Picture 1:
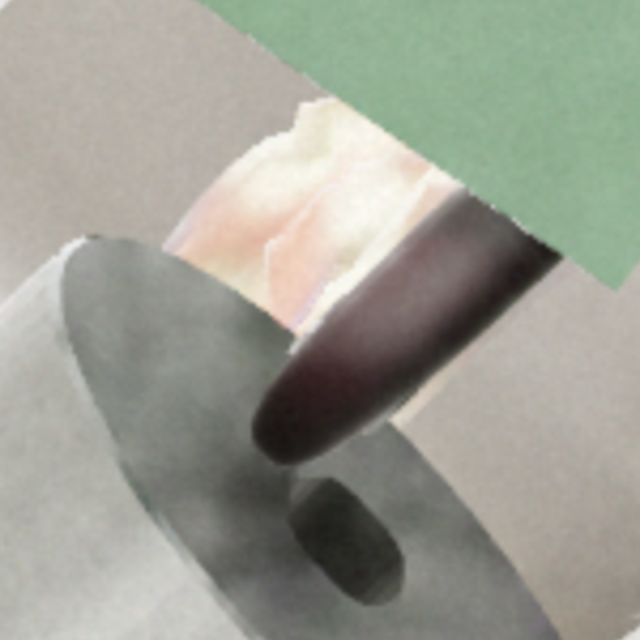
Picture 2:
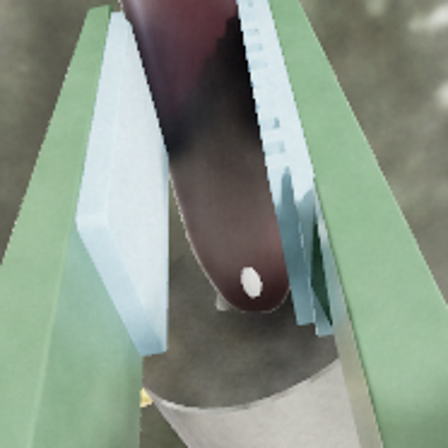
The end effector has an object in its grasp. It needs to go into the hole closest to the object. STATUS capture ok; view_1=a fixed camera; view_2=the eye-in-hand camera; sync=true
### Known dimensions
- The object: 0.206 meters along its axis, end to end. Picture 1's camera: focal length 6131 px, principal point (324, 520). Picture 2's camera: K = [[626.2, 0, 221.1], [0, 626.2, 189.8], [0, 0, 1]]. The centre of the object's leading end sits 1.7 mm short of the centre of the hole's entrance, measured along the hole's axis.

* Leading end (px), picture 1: (276, 440)
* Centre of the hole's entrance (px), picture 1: (346, 540)
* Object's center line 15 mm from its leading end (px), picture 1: (404, 321)
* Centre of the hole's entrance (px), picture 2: (256, 285)
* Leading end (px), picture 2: (260, 307)
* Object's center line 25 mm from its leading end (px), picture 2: (234, 198)
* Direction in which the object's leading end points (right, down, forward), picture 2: [0.21, 0.84, 0.50]
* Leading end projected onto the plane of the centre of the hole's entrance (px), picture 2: (264, 313)
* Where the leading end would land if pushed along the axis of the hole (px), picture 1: (260, 455)
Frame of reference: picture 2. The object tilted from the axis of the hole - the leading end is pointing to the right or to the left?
Left
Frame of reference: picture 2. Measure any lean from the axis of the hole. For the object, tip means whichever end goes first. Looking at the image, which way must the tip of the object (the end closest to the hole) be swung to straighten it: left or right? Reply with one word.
right
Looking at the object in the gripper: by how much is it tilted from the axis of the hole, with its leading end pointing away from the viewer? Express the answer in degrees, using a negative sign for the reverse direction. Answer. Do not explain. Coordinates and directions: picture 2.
6
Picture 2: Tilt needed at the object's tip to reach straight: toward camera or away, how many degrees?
Toward, 6°
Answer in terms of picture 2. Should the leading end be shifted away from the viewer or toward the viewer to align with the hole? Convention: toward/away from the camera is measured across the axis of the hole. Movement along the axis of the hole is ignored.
Away
